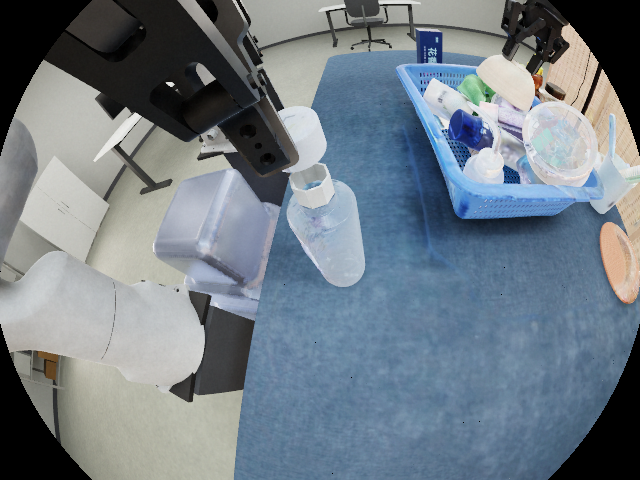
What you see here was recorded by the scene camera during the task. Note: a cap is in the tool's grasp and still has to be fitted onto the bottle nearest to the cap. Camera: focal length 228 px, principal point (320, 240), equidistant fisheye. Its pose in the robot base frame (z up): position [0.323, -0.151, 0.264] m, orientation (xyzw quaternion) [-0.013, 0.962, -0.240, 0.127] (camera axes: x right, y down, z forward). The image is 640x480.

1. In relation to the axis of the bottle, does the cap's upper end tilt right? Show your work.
Bottom at (299, 151)
20 mm back along its center line: (286, 126)
If it were straight, that would be at (287, 123)
The difference has a component of 1.7 px left
At about 1.95 px/mm, that's 1.7 / 1.95 = 0.9 mm
Its upper end leans asin(0.9 / 20) = 3° that way, so its bottom points right
Final answer: No

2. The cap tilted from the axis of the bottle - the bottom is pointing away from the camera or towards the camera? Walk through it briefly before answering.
If it were straight, the cap would be seen about 54° from end-on
It's seen about 48° from end-on
Its upper end leans 54 - 48 = 6° towards the camera, so its bottom points away from the camera
Final answer: Away

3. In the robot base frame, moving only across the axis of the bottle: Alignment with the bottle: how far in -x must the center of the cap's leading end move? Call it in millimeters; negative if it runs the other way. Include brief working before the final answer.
Move right ≈ -0.2 mm, along [-0.93, -0.38, 0.00]
Move away from the camera ≈ -0.1 mm, along [0.38, -0.93, 0.00]
x: -0.2 × -0.93 + -0.1 × 0.38 = 0.1 mm
Final answer: -0.1

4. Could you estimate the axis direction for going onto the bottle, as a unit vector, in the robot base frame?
[0.00, 0.00, -1.00]

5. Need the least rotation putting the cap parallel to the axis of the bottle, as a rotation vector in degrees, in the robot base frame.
[6, 0, 0]
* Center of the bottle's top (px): (308, 175)
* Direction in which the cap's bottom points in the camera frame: [0.25, 0.36, 0.90]
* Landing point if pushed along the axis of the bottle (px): (309, 175)
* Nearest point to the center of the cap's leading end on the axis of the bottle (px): (298, 151)
